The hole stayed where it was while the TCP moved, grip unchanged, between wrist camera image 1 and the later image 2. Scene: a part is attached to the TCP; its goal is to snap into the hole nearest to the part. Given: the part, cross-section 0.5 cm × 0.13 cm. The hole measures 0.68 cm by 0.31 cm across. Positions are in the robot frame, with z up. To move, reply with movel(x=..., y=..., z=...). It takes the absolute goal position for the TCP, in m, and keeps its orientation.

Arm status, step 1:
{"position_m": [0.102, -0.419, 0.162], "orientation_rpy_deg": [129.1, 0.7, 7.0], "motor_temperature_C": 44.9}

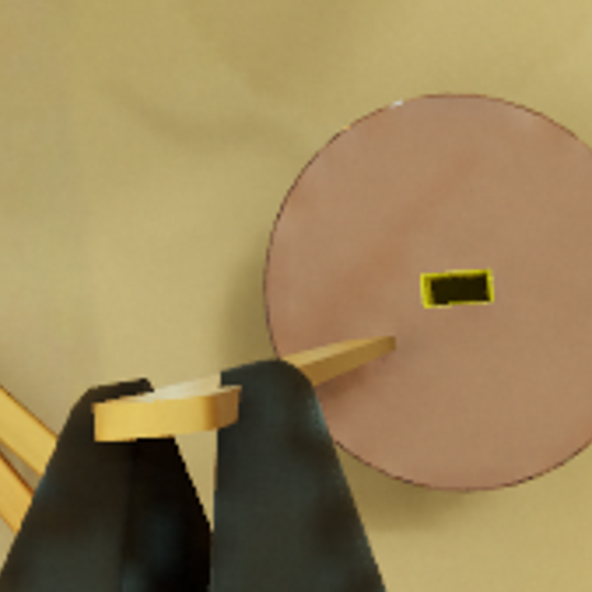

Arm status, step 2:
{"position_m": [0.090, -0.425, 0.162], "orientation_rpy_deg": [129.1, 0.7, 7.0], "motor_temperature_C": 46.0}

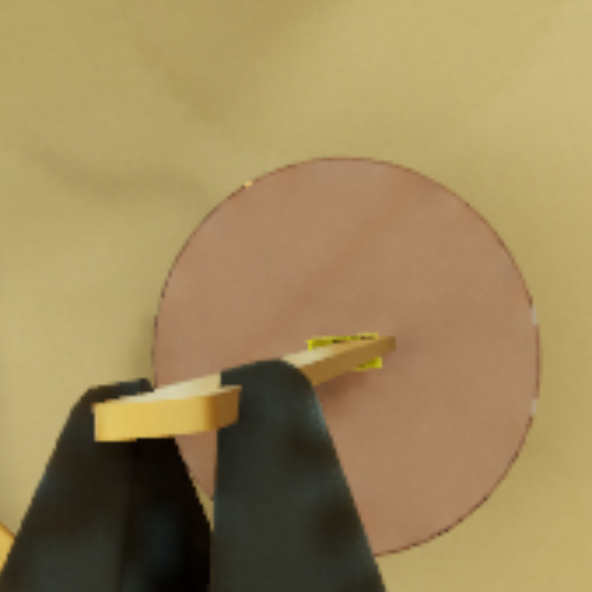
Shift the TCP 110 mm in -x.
movel(x=-0.020, y=-0.425, z=0.162)
